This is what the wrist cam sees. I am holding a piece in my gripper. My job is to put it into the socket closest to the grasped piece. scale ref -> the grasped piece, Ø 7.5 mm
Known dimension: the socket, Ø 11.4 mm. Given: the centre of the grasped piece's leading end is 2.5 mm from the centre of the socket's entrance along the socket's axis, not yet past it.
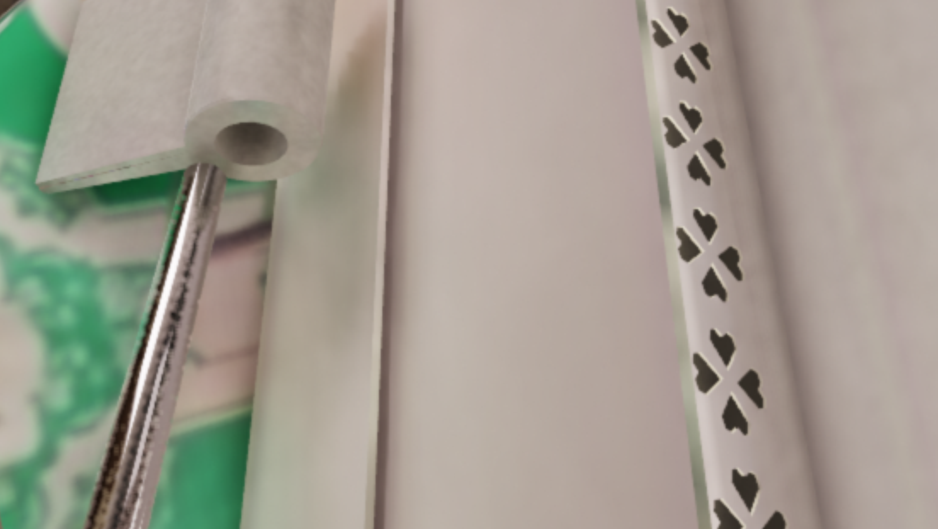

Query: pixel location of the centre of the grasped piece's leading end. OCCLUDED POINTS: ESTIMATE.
[204, 179]
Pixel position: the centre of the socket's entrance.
[250, 145]
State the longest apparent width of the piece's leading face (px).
44 px
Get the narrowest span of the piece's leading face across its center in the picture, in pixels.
32 px
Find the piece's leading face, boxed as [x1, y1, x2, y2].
[183, 162, 226, 195]
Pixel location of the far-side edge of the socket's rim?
[246, 165]
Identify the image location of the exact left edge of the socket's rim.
[213, 141]
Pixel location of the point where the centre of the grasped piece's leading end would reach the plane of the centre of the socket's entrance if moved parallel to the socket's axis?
[206, 167]
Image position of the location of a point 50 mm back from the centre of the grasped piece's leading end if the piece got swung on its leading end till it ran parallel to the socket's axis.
[156, 481]
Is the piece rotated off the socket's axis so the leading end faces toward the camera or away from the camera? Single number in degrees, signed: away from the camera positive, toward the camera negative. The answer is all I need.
14
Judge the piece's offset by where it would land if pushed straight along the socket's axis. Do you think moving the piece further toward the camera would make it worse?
No
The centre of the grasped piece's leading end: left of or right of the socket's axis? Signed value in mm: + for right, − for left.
-6.5
